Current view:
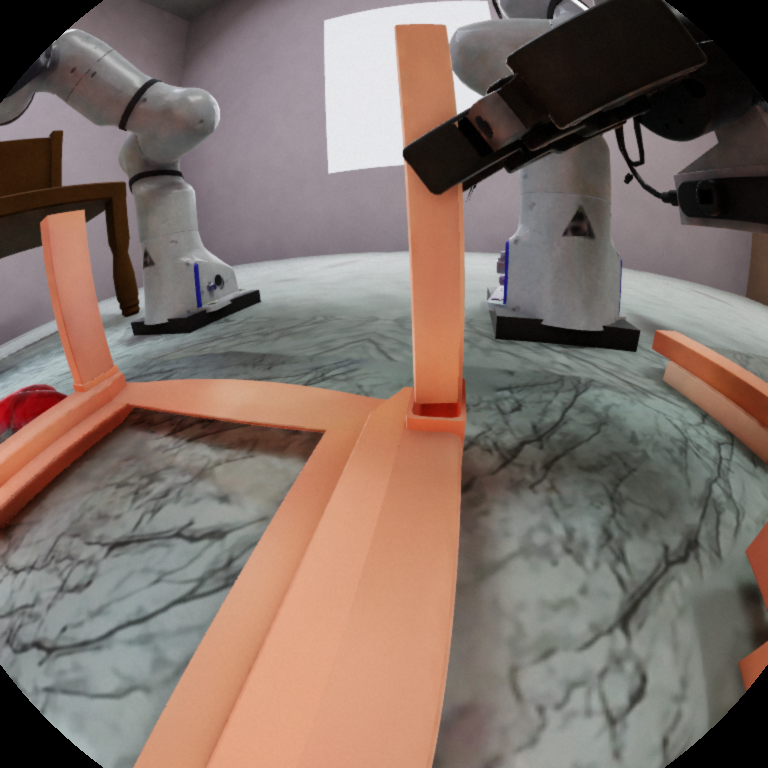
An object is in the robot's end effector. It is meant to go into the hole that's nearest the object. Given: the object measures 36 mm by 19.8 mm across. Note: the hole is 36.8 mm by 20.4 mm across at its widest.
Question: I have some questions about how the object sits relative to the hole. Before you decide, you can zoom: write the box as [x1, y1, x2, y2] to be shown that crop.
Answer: [190, 140, 560, 510]
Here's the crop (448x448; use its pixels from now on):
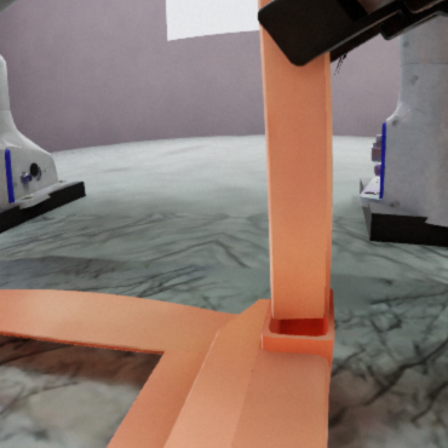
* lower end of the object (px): [296, 295]
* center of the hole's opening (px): [300, 309]
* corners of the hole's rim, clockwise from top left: [278, 286], [328, 289], [329, 337], [266, 333]
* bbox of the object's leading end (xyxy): [270, 276, 329, 319]
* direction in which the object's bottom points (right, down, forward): [0.06, 0.90, 0.43]
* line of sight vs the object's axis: 64°

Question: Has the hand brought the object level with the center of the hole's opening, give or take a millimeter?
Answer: yes
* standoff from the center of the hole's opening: 0.0002 m
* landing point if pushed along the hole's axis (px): [296, 296]

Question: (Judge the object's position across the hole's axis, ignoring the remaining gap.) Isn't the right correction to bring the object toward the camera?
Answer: Yes

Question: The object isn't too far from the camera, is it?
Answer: Yes, it is.

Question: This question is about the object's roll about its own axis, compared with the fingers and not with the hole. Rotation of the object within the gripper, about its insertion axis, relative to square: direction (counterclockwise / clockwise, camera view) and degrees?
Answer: counterclockwise, 8°

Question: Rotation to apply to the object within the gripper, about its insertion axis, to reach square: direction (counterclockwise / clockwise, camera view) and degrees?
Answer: clockwise, 8°

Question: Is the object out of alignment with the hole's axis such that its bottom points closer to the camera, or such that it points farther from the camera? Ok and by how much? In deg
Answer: 0°

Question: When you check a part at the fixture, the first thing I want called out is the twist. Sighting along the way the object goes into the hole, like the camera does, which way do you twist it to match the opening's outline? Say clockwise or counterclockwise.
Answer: clockwise
